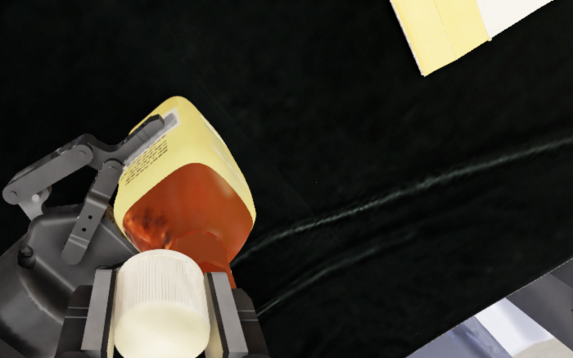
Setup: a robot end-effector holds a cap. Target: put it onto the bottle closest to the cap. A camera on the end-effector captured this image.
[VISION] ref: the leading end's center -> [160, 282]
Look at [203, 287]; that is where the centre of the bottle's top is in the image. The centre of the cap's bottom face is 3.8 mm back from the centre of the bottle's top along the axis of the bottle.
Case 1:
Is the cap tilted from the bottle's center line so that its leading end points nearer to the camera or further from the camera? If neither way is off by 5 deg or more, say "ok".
Nearer
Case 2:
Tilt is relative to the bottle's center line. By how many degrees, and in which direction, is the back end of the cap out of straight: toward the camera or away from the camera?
8°, away from the camera
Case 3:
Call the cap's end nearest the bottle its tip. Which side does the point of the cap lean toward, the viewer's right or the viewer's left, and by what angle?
The viewer's right, 2°
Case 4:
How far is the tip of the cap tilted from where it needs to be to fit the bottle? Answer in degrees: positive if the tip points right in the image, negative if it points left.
+2°
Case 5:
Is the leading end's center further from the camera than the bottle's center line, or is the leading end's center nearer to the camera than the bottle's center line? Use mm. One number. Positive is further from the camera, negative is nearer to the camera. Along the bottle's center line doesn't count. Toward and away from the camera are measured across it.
-6.9
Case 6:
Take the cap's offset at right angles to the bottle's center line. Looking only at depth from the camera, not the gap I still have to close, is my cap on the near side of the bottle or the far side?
It's on the near side.
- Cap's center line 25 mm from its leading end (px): [162, 338]
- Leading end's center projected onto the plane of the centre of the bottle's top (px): [160, 276]
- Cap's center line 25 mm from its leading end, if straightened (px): [163, 329]
